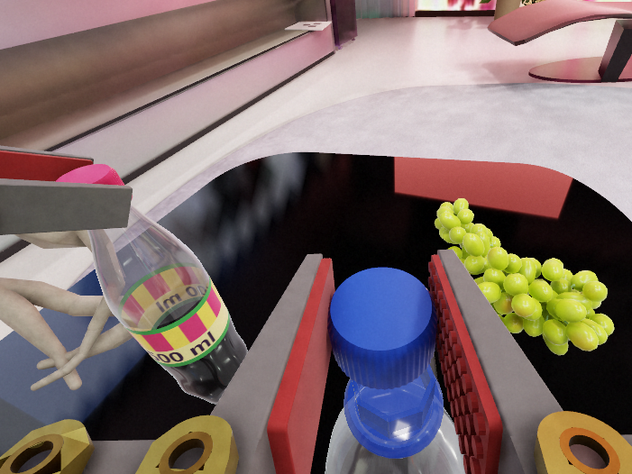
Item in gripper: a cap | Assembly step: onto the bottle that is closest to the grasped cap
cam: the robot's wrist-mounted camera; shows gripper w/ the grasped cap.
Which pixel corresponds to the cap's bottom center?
[383, 338]
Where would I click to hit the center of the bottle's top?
[392, 375]
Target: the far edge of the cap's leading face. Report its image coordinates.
[381, 297]
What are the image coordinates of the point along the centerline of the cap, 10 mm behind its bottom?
[381, 317]
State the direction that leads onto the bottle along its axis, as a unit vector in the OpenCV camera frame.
[0.06, 0.77, 0.63]
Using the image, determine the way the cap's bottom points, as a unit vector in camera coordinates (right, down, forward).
[0.07, 0.79, 0.62]
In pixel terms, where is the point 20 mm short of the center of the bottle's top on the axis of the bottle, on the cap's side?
[390, 337]
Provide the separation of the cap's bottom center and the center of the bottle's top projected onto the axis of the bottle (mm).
7.2 mm
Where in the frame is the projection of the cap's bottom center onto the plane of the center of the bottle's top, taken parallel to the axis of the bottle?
[384, 350]
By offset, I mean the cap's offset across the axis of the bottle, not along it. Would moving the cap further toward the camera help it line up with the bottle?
Yes
